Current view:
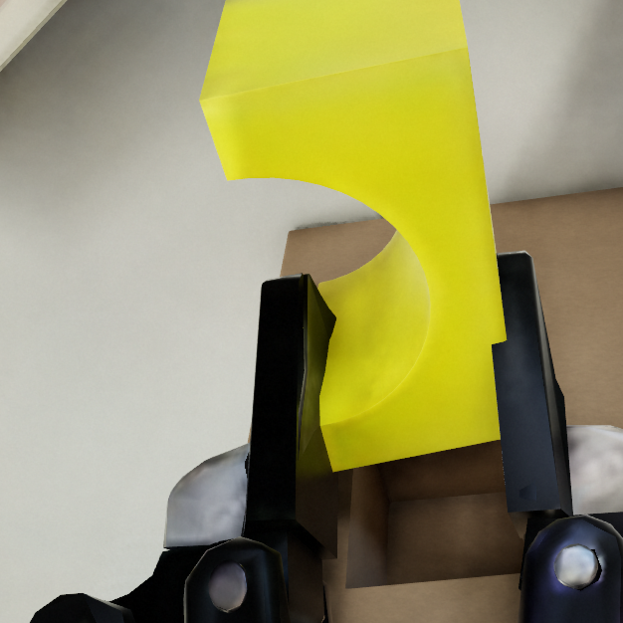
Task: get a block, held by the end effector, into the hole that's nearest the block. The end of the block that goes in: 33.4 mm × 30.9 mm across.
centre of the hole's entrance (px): (440, 486)
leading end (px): (424, 376)
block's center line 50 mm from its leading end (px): (363, 100)
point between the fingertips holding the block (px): (404, 290)
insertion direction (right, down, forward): [0.17, 0.72, 0.67]
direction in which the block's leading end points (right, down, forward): [0.15, 0.78, 0.61]
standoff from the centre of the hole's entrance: 18 mm
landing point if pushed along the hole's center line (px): (441, 441)

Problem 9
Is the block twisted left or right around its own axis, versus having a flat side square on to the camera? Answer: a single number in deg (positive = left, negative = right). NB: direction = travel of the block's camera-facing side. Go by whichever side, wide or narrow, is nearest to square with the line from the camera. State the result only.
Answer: 4

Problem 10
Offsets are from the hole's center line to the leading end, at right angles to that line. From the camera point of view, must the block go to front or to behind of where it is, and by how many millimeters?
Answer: To front, 9 mm

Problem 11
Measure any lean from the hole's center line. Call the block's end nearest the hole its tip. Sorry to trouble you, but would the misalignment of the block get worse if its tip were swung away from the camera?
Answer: No

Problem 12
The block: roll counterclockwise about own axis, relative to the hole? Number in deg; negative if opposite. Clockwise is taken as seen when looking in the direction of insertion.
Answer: 6

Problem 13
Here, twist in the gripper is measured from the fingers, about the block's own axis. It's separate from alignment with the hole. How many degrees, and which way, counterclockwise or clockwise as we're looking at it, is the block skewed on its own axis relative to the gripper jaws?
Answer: 6 degrees counterclockwise

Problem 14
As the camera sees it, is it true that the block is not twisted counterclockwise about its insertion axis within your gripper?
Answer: No

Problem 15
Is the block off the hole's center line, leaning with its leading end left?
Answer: yes
